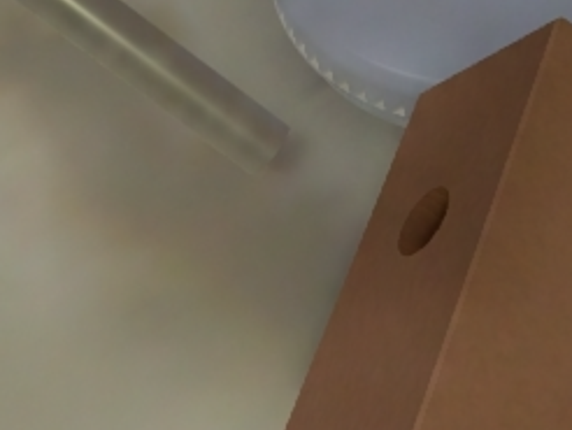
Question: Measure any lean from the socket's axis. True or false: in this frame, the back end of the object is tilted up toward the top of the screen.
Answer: True
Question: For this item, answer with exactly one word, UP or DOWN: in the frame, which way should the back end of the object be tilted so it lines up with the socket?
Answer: DOWN
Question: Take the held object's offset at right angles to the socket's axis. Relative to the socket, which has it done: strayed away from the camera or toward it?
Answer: toward
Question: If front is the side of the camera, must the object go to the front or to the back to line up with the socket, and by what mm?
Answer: To the back, 2.0 mm.
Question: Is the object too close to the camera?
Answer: Yes.
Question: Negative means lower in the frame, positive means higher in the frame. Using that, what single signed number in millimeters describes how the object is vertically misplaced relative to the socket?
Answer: -2.7 mm
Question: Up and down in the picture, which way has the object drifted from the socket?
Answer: Down
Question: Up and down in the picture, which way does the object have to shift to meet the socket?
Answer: Up
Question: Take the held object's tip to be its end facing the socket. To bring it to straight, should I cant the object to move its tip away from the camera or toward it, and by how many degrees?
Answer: Tip away from the camera, 3°
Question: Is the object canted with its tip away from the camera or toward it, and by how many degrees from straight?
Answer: Tip toward the camera, 3°
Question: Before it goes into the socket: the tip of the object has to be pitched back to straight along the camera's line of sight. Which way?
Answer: Away from the lens
